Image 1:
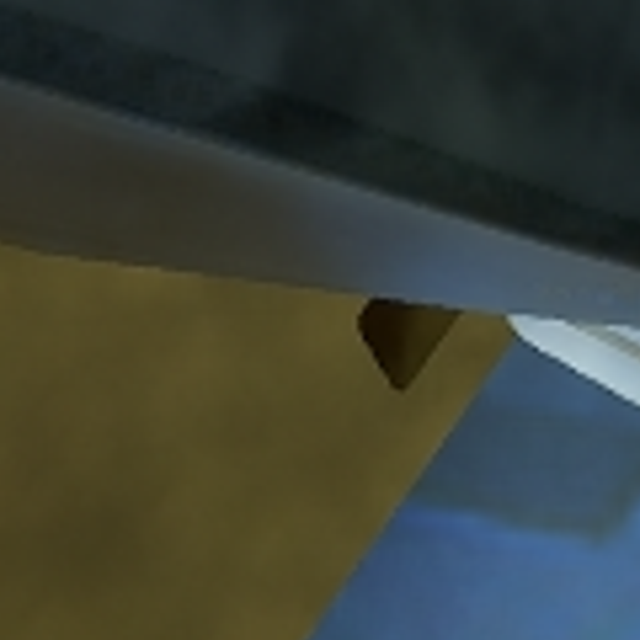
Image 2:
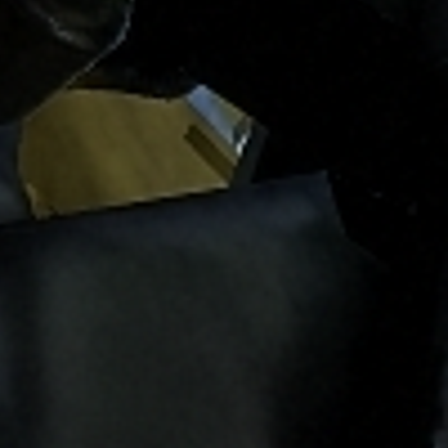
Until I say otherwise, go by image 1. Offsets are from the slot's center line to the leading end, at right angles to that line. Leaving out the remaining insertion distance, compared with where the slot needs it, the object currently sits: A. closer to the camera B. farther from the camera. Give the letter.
B
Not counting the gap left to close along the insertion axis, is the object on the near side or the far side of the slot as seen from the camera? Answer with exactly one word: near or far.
far
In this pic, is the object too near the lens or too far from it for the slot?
Too far
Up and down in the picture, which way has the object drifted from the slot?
Down
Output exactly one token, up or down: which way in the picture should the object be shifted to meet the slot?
up
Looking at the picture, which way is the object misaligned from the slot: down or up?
Down
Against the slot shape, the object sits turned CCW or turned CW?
CCW
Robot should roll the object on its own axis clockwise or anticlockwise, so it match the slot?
clockwise
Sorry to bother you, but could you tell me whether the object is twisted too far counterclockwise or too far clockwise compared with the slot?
Counterclockwise
